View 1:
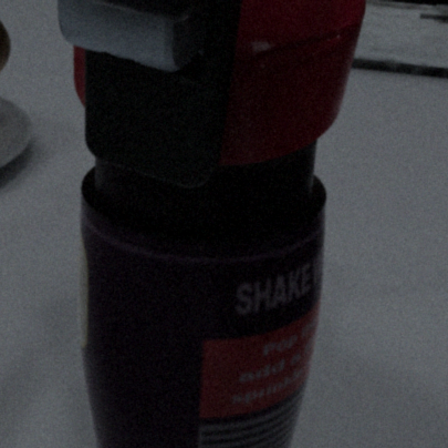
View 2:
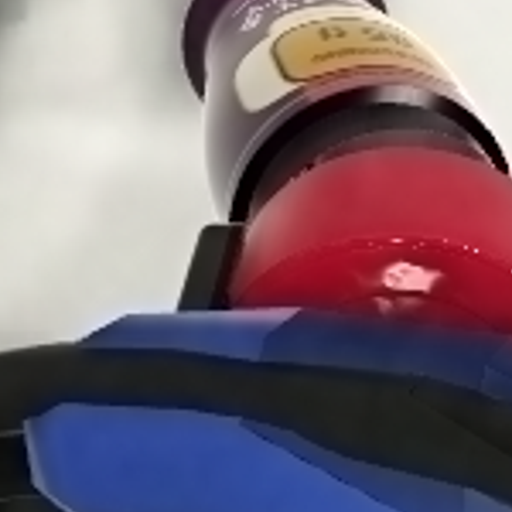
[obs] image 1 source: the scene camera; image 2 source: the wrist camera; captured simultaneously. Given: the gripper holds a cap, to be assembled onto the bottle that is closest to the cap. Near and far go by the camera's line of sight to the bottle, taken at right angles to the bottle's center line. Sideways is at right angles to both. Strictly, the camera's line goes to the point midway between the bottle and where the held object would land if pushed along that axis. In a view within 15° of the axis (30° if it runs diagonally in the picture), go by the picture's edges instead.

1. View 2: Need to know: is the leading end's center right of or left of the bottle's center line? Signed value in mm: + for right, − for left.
0.0

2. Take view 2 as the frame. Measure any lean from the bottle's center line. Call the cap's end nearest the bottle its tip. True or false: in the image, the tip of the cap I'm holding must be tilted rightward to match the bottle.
False

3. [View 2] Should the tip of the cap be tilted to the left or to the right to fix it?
The tip should be tilted to the left.
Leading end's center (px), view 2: (407, 286)
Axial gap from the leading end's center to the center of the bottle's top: 10.0 mm
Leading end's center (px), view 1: (207, 79)

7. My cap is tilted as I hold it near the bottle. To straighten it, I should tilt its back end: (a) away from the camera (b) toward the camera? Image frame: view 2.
b

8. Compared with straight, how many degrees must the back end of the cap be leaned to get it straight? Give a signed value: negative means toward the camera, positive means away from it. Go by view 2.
-2°
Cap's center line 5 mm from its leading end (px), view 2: (406, 309)
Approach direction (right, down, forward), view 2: [-0.30, -0.36, 0.89]
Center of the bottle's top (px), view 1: (205, 130)
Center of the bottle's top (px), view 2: (392, 254)
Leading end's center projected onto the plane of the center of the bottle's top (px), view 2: (392, 254)
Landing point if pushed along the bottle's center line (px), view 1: (205, 130)
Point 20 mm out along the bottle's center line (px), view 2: (425, 321)

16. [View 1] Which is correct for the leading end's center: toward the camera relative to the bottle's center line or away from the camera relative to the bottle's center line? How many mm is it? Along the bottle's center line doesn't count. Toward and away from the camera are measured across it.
0.0 mm
